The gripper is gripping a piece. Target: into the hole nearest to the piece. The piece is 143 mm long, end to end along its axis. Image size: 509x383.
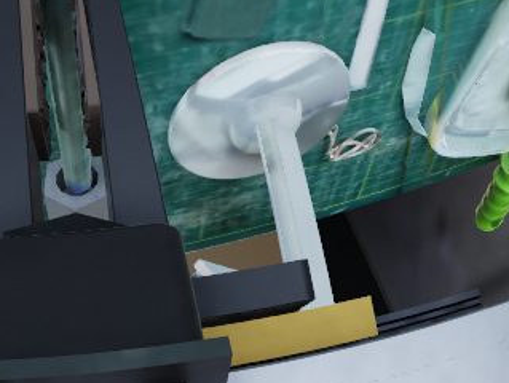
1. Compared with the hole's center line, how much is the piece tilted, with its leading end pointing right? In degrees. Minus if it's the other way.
-0.2
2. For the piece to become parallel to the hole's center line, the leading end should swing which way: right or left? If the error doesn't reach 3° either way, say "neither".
neither
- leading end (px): [78, 182]
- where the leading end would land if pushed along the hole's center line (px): [78, 184]
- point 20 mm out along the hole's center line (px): [72, 144]
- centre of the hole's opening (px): [77, 178]
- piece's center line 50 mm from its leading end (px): [70, 112]
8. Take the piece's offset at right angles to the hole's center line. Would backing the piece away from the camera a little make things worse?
No
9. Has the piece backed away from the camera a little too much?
No
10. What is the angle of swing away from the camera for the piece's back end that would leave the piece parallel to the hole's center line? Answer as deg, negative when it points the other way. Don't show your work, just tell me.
+10.7
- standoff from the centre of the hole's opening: 0.12 cm
